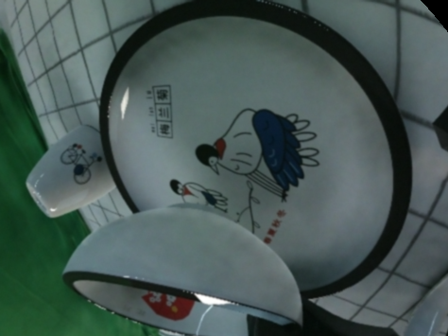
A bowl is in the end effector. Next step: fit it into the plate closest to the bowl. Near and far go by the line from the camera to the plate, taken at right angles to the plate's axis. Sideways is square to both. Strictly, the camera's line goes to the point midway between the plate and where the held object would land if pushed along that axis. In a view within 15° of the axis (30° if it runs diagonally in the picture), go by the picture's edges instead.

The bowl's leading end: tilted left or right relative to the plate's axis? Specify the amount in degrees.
Left, 21.8°
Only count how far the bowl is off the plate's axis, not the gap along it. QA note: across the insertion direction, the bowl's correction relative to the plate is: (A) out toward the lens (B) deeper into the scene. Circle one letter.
A
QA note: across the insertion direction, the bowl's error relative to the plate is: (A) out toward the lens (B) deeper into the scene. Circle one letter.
B
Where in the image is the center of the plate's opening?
[214, 194]
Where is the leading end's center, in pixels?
[198, 230]
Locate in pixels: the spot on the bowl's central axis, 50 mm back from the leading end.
[177, 317]
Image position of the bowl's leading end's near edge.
[217, 207]
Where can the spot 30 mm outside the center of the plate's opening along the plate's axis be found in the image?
[183, 230]
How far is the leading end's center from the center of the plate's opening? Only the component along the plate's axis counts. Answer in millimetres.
13.3 mm
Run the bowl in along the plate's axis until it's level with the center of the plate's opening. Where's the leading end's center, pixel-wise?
[209, 216]
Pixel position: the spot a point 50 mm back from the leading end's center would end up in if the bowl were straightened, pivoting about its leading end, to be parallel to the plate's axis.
[141, 299]
